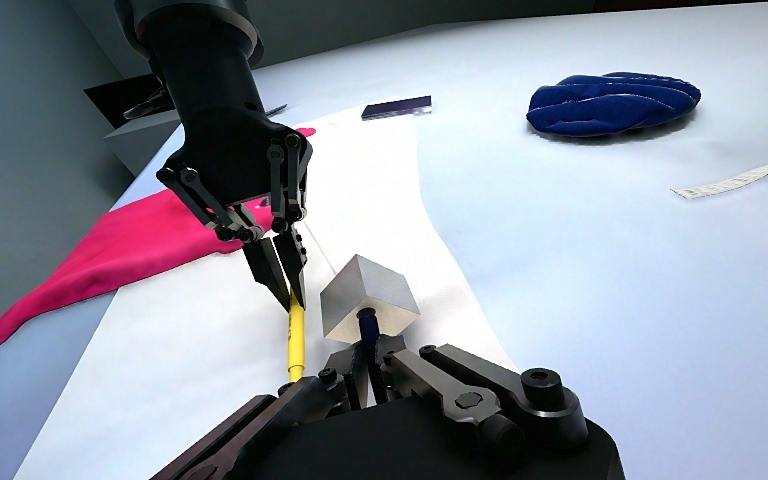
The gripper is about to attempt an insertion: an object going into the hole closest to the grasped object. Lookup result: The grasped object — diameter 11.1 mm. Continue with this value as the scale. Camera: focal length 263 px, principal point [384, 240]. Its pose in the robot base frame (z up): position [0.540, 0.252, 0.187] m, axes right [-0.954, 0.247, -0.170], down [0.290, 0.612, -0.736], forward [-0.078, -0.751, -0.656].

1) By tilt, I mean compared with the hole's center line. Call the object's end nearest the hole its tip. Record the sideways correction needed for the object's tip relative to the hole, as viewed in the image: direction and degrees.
Left, 3°
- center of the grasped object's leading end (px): [367, 317]
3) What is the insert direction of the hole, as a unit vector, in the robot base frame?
[0.00, -1.00, 0.00]
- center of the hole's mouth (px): [366, 313]
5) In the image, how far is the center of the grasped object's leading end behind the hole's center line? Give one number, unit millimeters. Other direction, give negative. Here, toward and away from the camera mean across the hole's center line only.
-1.5
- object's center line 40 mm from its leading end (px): [381, 393]
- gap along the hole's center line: 4.0 mm
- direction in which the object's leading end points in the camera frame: [-0.21, -0.85, 0.49]
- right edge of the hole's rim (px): [375, 311]
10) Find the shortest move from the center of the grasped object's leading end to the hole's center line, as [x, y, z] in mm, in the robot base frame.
[0.2, 0.0, -1.5]
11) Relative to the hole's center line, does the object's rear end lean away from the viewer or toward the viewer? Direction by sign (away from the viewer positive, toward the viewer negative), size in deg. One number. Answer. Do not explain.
20
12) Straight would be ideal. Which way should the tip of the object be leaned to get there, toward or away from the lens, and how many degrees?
Away from the lens, 20°
